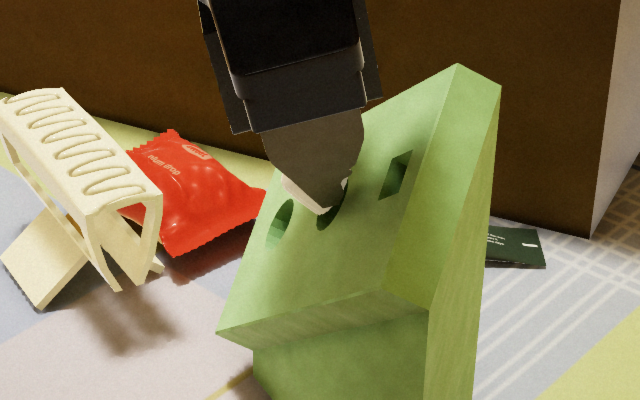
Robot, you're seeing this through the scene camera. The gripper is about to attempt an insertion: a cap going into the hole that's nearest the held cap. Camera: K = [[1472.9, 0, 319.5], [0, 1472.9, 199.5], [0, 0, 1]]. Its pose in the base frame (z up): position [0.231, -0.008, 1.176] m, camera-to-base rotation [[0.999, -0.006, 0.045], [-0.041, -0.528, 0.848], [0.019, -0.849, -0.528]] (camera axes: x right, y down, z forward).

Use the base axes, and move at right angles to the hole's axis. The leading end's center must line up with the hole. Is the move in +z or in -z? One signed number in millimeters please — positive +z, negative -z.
-2
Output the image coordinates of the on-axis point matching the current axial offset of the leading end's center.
[328, 200]
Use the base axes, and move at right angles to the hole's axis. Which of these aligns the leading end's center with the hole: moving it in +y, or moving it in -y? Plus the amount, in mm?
-y, 2 mm
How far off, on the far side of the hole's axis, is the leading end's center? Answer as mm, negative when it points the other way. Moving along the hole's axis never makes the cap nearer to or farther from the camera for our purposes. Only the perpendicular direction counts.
+1
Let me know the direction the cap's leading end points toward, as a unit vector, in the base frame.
[0.81, 0.01, -0.58]
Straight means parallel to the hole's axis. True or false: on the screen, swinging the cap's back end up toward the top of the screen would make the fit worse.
True
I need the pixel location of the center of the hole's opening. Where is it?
[332, 202]
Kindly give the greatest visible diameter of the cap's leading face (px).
55 px
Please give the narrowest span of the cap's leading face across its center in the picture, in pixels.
20 px
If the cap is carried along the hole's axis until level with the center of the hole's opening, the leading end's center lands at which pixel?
[335, 192]
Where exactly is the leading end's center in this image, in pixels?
[331, 190]
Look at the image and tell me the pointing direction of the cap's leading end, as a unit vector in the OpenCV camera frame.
[0.80, 0.49, 0.35]
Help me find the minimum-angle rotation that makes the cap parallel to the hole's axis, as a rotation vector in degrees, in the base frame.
[0, -6, 0]
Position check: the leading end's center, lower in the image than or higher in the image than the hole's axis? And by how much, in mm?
higher, 3 mm
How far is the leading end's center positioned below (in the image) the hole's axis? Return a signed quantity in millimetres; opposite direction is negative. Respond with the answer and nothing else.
-3
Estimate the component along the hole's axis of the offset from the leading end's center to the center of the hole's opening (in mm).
1 mm
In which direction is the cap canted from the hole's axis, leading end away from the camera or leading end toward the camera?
away
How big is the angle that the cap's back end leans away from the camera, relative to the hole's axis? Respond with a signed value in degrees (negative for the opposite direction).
-3
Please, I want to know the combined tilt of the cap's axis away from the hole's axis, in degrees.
6°
